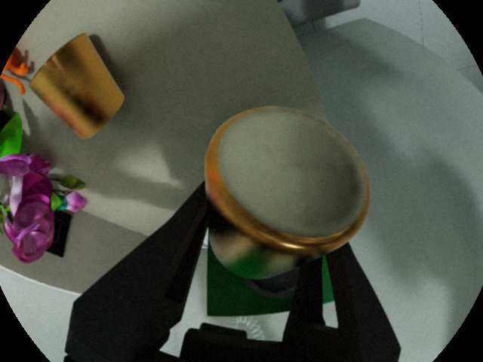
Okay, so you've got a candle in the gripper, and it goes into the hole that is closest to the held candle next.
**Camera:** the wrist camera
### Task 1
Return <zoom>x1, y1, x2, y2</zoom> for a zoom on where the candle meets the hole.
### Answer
<zoom>120, 90, 340, 310</zoom>
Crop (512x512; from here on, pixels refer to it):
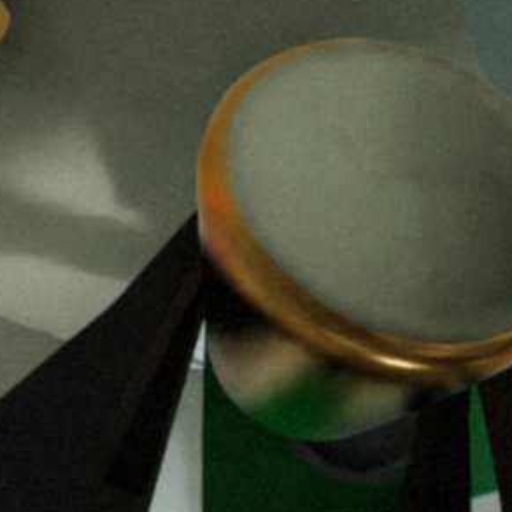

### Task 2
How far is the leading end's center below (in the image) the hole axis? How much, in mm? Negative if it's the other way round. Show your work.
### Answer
Leading end at [318, 330], hole at [372, 386]
Gap along the axis ≈ 31.1 mm
Pushed straight in, it lands at [298, 360]
Its miss has a component of 26.5 px up in the image
Scale that way ≈ 3.16 px/mm
Offset = 26.5 / 3.16 = 8.4 mm
So: -8.4

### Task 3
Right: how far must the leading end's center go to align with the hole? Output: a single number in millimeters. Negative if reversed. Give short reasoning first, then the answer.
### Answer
Leading end at [318, 330], hole at [372, 386]
Gap along the axis ≈ 31.1 mm
Pushed straight in, it lands at [298, 360]
Its miss has a component of 73.0 px left
Scale that way ≈ 3.2 px/mm
Offset = 73.0 / 3.2 = 22.8 mm
So: 22.8

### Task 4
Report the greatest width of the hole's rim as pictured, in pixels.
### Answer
168 px

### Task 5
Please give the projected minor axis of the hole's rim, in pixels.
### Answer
162 px

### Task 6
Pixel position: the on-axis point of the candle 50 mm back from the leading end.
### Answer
[385, 218]

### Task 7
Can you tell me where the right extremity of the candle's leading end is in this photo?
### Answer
[420, 329]

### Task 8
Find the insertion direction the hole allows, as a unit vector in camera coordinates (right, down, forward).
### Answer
[-0.11, 0.55, 0.83]

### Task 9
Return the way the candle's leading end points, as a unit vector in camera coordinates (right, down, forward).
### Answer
[-0.10, 0.54, 0.84]

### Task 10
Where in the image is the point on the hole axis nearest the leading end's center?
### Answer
[412, 362]
